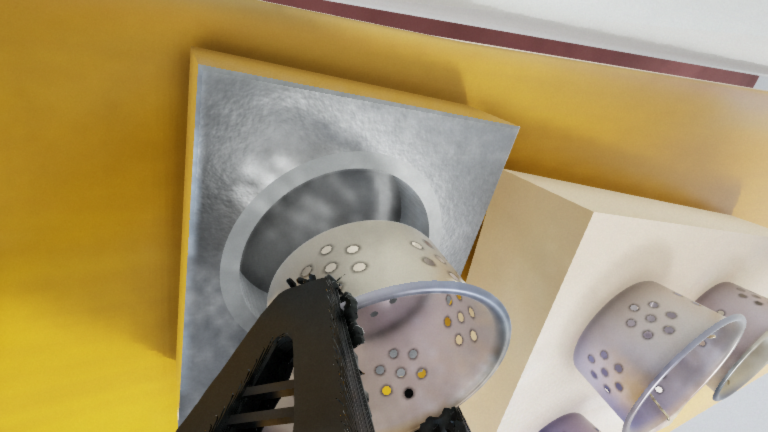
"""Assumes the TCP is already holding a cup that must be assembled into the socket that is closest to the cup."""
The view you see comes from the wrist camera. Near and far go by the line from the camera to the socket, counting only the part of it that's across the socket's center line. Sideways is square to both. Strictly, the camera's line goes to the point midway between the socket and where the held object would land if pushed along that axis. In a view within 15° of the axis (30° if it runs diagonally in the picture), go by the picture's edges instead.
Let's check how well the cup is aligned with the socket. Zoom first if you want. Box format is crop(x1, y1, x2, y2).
crop(180, 62, 550, 432)
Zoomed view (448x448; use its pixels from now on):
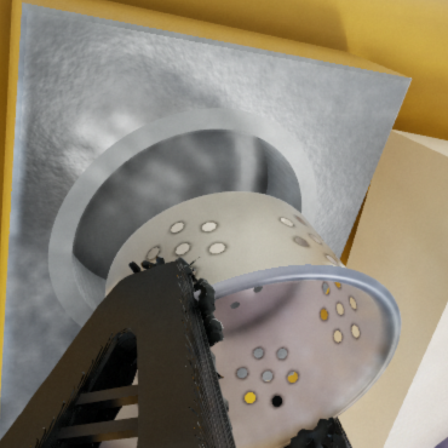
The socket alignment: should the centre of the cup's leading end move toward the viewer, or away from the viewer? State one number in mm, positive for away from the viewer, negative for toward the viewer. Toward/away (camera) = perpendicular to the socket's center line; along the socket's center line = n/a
-8.7
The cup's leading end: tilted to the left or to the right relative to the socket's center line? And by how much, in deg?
right, 10 deg
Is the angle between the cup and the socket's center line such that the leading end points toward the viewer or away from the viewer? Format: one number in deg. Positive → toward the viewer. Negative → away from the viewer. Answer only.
2
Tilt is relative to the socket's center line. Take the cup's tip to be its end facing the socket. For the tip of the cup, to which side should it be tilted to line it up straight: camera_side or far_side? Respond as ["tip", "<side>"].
["tip", "far_side"]
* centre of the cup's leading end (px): [215, 272]
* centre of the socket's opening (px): [198, 241]
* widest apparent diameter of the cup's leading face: 213 px
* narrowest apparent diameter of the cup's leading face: 141 px
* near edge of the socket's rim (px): [141, 150]
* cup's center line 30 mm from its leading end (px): [246, 364]
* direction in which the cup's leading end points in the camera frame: [-0.30, -0.58, 0.76]
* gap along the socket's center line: 5.2 mm
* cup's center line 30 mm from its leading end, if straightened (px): [264, 350]
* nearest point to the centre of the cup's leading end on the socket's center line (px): [205, 251]
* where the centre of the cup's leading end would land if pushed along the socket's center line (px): [208, 261]
